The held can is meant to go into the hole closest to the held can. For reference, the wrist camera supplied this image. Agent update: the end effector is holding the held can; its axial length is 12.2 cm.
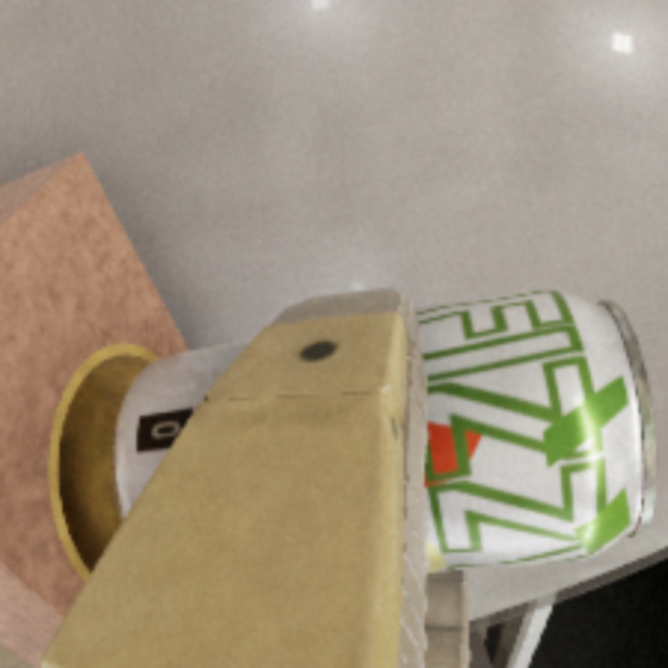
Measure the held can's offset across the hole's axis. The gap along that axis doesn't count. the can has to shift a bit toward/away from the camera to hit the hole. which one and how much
toward, 3.5 mm
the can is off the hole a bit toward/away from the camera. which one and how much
away, 3.5 mm
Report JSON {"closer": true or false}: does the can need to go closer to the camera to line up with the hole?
{"closer": true}
